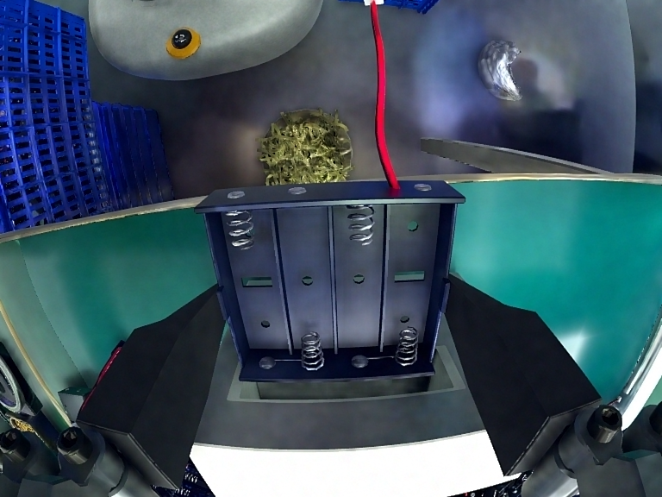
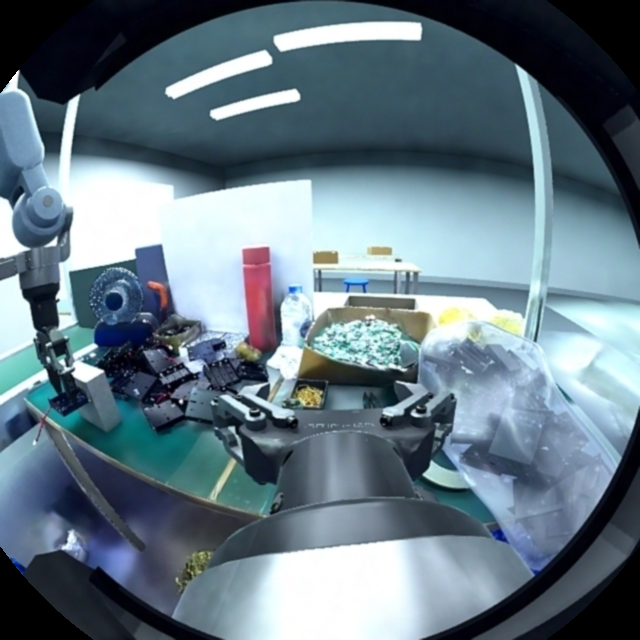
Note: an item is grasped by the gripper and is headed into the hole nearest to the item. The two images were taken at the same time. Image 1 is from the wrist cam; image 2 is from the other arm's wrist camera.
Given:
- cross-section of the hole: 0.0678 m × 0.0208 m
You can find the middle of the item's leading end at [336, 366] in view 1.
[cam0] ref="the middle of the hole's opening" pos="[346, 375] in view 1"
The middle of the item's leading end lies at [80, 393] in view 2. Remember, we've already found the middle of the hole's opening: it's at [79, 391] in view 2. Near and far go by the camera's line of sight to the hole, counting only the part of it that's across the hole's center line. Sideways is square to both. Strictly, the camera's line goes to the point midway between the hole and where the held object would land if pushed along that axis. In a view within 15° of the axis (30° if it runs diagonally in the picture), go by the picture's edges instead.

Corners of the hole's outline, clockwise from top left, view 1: [250, 356], [436, 348], [454, 387], [238, 398]
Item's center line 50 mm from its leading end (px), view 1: [330, 223]
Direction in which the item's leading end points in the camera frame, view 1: [0.04, 0.90, 0.43]
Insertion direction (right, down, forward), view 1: [0.03, 0.93, 0.37]
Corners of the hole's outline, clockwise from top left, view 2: [70, 382], [86, 390], [90, 401], [74, 392]
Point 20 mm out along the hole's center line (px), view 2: [71, 396]
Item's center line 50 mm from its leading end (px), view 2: [58, 405]
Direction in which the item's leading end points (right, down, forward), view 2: [0.21, -0.24, 0.95]
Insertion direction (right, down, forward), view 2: [0.22, -0.31, 0.92]
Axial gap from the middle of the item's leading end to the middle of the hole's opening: 2.3 mm
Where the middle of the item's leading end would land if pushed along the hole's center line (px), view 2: [80, 393]
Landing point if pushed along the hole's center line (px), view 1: [336, 371]

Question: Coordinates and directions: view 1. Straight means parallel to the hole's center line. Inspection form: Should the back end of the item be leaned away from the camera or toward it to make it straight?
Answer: The back end should be leaned 4° away from the camera.

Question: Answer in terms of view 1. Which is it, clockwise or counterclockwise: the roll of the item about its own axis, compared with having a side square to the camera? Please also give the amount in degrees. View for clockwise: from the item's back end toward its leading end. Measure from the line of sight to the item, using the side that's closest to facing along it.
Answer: Clockwise, 1 degree

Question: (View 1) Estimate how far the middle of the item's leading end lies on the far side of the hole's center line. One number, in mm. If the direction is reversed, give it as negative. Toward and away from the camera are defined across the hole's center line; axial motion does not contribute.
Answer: +2.1

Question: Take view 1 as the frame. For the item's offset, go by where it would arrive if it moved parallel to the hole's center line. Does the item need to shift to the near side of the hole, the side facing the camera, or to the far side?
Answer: near

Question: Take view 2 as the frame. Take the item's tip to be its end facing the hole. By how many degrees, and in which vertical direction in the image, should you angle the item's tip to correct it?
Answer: 4° up
